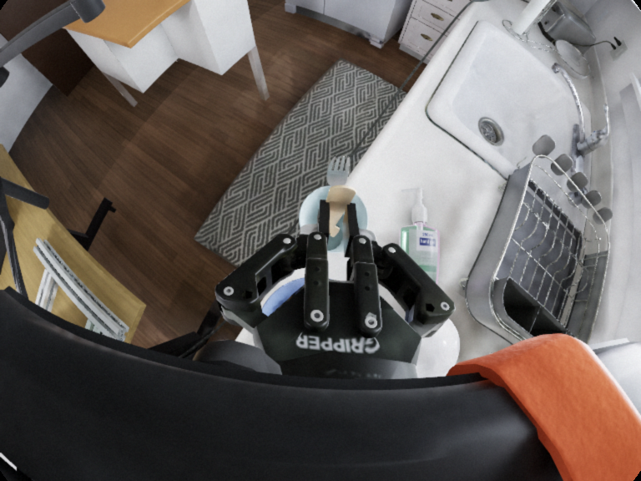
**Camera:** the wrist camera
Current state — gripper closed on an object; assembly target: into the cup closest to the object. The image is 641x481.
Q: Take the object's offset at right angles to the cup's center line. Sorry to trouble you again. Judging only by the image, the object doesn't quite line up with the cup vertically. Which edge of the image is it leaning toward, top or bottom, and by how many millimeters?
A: Bottom, 24.8 mm

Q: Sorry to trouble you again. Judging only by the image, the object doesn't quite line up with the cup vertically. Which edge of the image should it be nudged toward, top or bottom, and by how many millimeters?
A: Top, 24.8 mm

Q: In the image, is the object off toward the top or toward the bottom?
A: Bottom

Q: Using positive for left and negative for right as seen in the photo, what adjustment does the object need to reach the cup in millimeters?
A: -14.5 mm

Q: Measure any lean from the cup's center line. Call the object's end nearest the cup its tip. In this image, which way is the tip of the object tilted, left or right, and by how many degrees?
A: Left, 2 degrees

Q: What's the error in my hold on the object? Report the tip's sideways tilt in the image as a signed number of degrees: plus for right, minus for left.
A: -2°

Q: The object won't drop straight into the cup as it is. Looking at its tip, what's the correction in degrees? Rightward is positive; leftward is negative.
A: +2°
